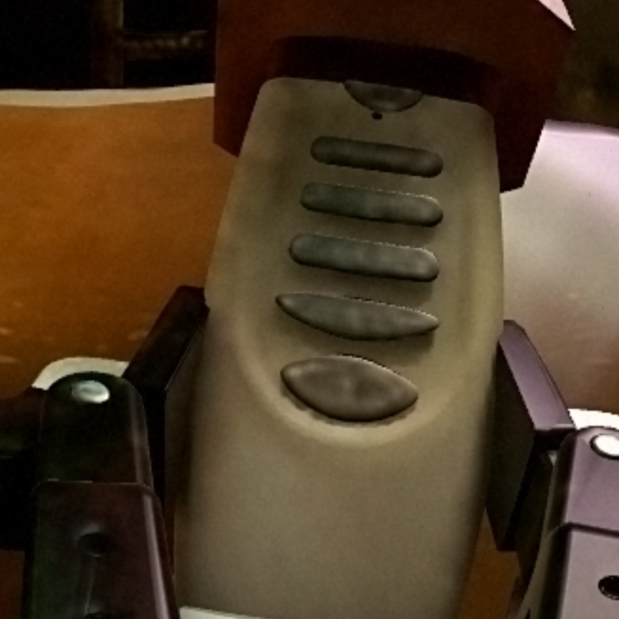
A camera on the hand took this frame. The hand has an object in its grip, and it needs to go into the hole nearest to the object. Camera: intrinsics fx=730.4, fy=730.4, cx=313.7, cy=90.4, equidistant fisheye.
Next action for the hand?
Swing the object's tail end 15° to the near side, pivoting on its leading end. Shift the object 2 mm right and 2 mm to the near side. Then guide it straight in.

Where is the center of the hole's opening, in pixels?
(383, 91)

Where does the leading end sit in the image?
(374, 115)

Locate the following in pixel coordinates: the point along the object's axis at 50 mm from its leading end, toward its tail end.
(350, 338)

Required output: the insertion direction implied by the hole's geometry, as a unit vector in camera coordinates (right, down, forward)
[0.11, -0.54, 0.83]

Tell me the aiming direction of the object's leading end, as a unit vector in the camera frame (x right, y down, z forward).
[0.13, -0.74, 0.66]

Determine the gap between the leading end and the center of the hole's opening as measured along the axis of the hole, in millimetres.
7 mm

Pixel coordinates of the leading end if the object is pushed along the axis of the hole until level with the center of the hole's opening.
(375, 98)

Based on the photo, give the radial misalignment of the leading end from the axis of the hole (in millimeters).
2 mm
